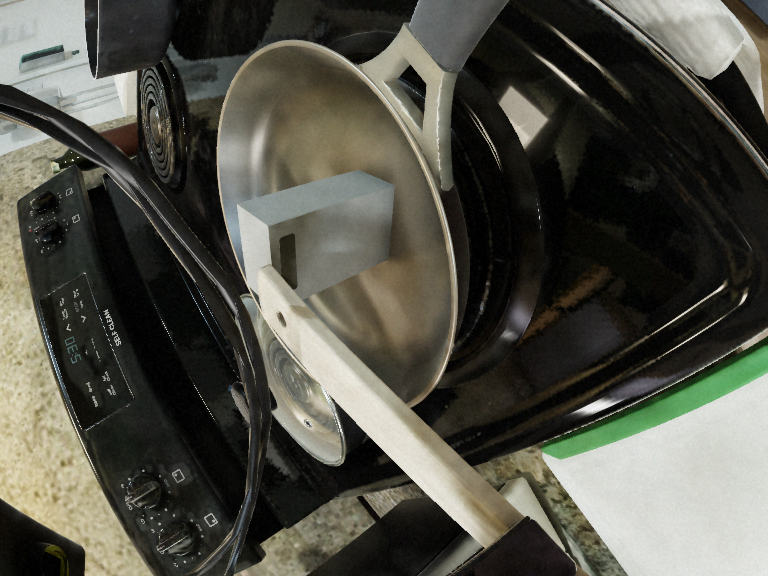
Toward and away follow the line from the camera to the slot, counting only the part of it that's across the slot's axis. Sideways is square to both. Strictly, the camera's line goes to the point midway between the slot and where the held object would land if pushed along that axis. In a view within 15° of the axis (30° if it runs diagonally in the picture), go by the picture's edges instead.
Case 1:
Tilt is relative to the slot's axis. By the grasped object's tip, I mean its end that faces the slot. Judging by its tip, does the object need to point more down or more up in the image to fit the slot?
down

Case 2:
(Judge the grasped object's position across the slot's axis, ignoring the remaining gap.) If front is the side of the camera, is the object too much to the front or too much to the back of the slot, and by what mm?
Too much to the front, 4.5 mm.

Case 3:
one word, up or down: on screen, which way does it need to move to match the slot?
up

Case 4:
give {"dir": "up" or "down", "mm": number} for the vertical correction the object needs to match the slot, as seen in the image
{"dir": "up", "mm": 14.4}

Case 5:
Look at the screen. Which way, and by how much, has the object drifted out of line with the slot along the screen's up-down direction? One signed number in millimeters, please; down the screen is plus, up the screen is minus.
+14.4 mm
